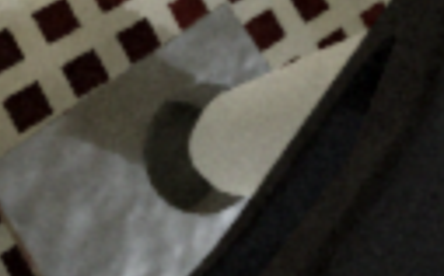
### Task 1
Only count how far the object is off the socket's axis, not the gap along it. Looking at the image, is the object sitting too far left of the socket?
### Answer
No
